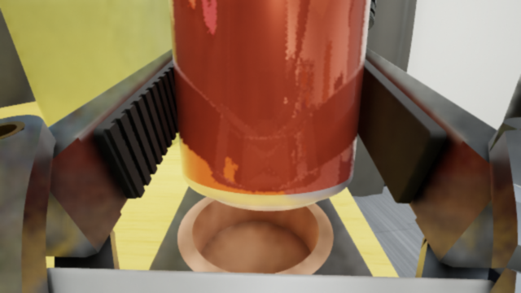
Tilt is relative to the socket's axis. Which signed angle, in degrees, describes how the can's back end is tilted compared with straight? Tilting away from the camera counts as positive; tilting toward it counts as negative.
+7°
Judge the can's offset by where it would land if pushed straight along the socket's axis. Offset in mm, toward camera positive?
19.9 mm
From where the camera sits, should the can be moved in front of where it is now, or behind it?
behind
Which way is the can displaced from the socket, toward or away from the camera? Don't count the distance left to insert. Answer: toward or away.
toward
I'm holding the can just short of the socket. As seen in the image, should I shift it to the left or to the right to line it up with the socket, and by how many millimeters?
To the left, 4.7 mm
